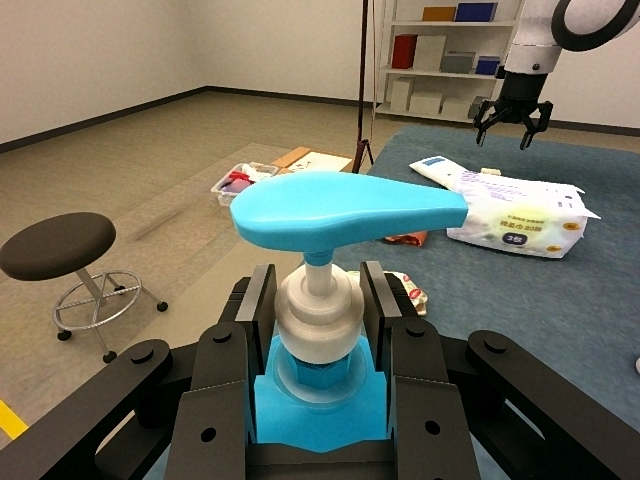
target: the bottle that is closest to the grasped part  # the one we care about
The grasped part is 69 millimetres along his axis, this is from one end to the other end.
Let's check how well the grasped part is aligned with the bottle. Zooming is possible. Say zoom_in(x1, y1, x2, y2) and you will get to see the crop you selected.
zoom_in(90, 40, 450, 400)
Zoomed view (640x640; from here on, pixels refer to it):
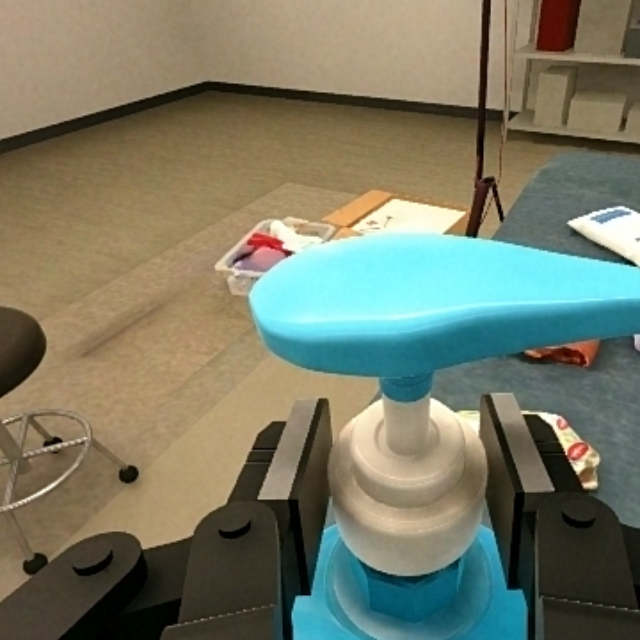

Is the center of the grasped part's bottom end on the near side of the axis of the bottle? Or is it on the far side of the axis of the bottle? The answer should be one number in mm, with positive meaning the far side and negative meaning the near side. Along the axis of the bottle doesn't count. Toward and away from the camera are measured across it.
2.3

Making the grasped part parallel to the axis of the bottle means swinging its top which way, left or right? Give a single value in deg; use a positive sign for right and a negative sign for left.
0

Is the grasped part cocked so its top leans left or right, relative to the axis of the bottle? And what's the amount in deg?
0 degrees

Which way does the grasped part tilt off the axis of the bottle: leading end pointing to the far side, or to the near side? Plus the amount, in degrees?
7 degrees to the far side

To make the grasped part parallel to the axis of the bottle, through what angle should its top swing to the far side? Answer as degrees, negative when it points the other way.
7

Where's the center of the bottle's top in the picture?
[408, 532]

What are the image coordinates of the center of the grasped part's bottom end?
[408, 502]

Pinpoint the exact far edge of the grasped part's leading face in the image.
[406, 442]

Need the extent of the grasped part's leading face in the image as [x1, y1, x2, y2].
[335, 442, 482, 575]

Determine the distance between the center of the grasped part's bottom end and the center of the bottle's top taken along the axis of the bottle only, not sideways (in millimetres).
9.0

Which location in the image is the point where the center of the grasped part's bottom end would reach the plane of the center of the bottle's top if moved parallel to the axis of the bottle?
[409, 524]

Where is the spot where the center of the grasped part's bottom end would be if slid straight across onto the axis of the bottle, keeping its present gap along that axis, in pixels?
[407, 510]

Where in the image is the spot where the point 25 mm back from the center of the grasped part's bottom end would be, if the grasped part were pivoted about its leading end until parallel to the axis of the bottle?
[406, 430]

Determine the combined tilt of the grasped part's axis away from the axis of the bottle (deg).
7
